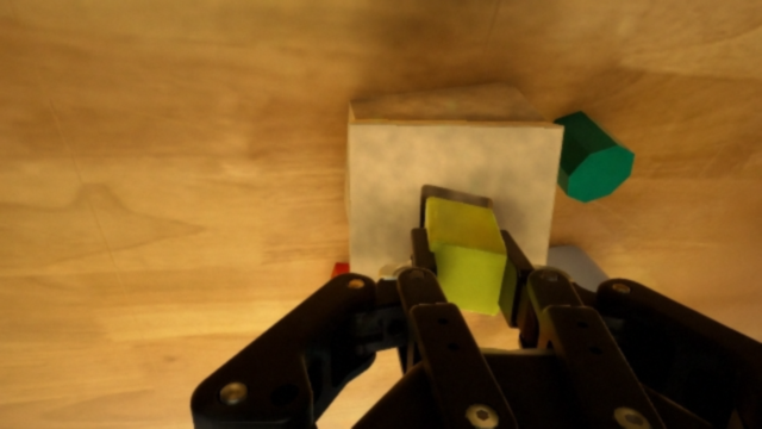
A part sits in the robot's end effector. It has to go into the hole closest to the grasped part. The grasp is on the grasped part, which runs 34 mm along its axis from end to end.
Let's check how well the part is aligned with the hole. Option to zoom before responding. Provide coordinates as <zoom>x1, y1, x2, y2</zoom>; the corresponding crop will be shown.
<zoom>340, 150, 520, 330</zoom>
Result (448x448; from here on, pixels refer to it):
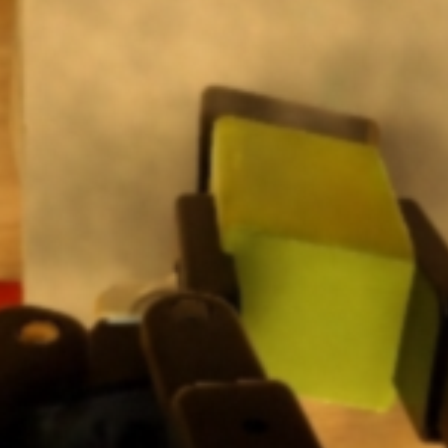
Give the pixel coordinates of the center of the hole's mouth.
(285, 187)
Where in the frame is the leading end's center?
(289, 200)
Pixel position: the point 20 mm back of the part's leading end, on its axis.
(303, 268)
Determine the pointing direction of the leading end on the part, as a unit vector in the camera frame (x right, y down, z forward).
[0.05, -0.50, 0.87]
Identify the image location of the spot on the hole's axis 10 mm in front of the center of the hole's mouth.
(290, 205)
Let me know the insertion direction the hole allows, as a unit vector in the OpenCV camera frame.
[0.08, -0.28, 0.96]
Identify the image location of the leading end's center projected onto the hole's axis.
(289, 202)
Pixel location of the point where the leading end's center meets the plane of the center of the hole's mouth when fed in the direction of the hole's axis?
(285, 186)
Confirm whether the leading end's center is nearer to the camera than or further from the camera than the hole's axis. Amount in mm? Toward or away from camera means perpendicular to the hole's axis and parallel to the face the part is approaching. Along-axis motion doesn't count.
0 mm
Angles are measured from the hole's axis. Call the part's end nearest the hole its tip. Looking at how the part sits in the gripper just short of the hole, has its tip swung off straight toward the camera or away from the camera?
Its tip has swung 13.0° toward the camera.
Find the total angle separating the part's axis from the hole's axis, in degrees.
13.3
